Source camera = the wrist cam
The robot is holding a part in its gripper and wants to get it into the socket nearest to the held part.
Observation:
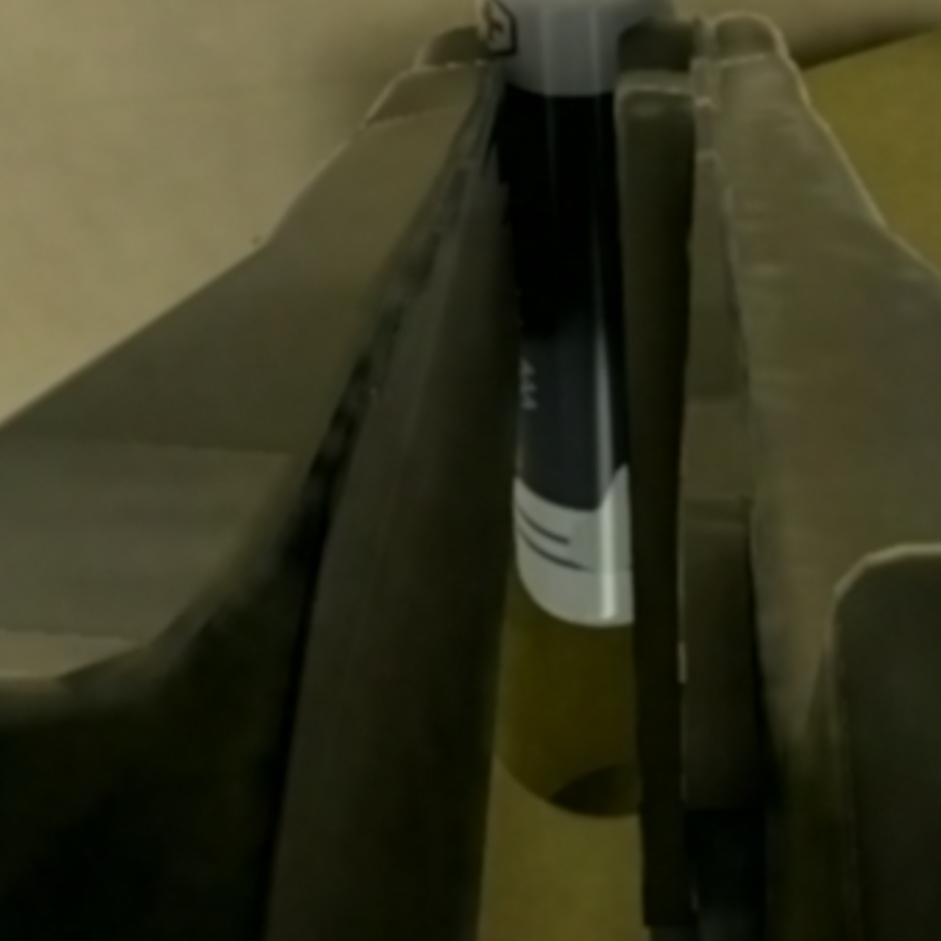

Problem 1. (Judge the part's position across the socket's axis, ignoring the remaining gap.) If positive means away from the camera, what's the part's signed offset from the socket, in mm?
+4.6 mm
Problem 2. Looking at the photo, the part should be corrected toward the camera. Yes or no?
Yes
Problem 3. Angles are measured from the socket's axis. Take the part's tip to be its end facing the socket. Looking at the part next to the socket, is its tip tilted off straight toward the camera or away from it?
Its tip is tilted off toward the camera.
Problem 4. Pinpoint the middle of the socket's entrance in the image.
[614, 684]
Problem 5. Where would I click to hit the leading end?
[609, 564]
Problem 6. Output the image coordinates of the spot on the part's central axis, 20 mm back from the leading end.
[593, 286]
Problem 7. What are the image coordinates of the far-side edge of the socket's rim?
[605, 561]
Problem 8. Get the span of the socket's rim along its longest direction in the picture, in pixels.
270
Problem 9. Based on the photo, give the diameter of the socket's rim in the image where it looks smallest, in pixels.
253
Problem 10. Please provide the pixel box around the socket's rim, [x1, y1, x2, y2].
[481, 561, 748, 817]
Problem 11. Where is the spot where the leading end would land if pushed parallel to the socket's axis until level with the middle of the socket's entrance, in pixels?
[613, 610]
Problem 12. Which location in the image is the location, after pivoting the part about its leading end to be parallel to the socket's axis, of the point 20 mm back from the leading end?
[594, 371]
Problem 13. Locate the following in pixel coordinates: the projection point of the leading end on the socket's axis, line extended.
[611, 639]
